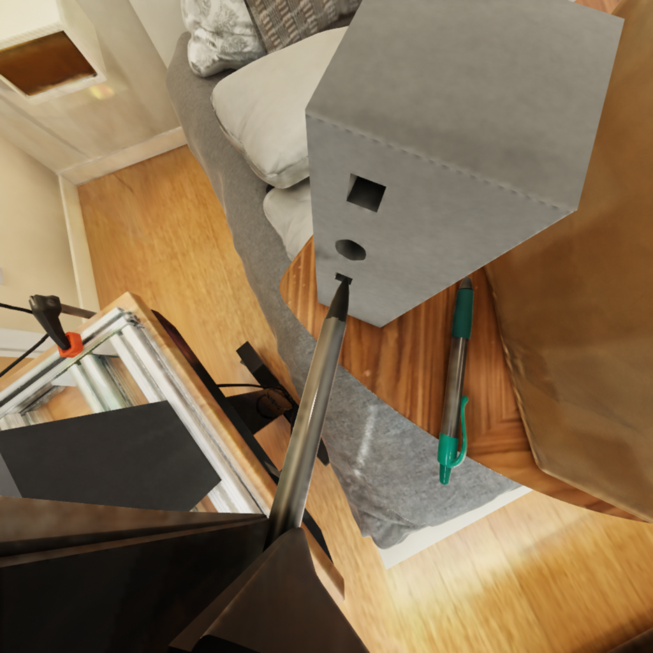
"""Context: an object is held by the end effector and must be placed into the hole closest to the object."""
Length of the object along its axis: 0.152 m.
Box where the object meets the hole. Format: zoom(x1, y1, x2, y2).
zoom(260, 200, 430, 370)
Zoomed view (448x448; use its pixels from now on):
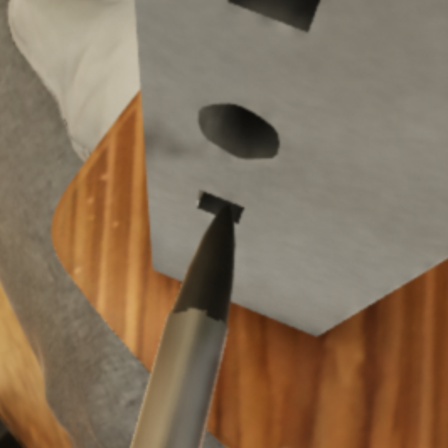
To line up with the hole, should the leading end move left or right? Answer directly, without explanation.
Left
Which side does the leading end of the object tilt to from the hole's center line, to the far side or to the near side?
Far side
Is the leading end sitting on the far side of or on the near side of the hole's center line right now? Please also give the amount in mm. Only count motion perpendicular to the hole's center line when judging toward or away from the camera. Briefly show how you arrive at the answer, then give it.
Leading end at [227, 208], hole at [238, 133]
Gap along the axis ≈ 6.7 mm
Pushed straight in, it lands at [244, 167]
Its miss has a component of 28.6 px to the far side
Scale that way ≈ 3.51 px/mm
Offset = 28.6 / 3.51 = 8.1 mm
=> 8.1 mm to the far side
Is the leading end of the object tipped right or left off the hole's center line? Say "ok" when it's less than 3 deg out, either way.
Left
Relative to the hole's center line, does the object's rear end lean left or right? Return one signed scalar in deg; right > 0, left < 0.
+7
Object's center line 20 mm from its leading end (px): [195, 333]
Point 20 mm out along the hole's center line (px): [179, 269]
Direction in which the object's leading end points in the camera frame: [0.24, -0.90, 0.37]
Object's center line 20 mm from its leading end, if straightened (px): [173, 335]
